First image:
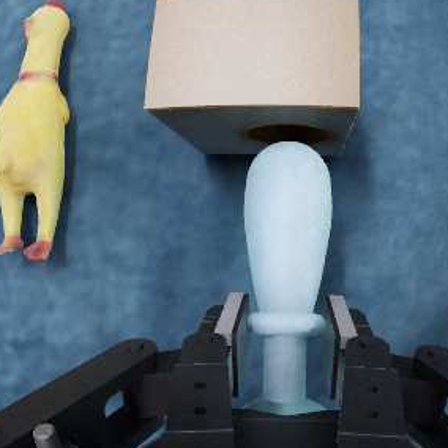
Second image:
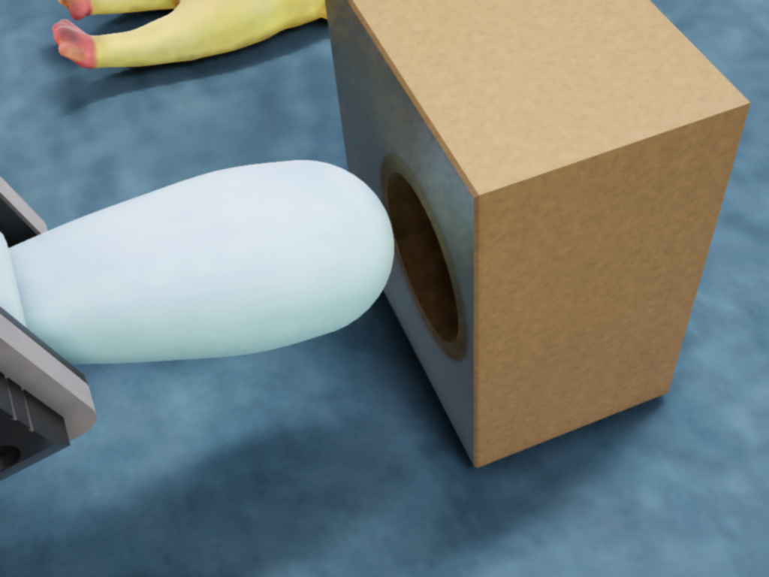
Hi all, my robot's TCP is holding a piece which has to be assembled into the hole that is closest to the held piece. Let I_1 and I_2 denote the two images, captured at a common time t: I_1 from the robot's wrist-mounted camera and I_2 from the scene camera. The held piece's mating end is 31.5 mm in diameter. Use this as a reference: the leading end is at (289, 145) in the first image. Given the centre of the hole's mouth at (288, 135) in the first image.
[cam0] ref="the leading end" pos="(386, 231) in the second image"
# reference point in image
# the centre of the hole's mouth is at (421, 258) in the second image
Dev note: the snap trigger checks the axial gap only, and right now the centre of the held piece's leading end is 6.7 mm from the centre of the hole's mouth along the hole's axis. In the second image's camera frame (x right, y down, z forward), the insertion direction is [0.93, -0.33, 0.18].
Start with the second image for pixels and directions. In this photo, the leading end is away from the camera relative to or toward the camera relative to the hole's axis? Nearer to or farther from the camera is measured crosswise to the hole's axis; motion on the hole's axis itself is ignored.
Toward
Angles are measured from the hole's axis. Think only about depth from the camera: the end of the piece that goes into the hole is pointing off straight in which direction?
Away from the camera
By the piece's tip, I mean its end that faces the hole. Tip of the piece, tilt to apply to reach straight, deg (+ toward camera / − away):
9.9°
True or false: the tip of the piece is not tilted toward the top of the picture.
True
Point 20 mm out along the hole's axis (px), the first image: (287, 183)
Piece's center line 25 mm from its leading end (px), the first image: (288, 208)
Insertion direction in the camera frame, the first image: [0.03, -0.99, -0.10]
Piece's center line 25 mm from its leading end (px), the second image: (252, 259)
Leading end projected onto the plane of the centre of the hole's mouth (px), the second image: (420, 219)
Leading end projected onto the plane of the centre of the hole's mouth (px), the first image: (289, 128)
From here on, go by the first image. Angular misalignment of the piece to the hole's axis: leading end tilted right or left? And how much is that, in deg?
0.7° left
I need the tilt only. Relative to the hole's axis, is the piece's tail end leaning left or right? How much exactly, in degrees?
0.7° right
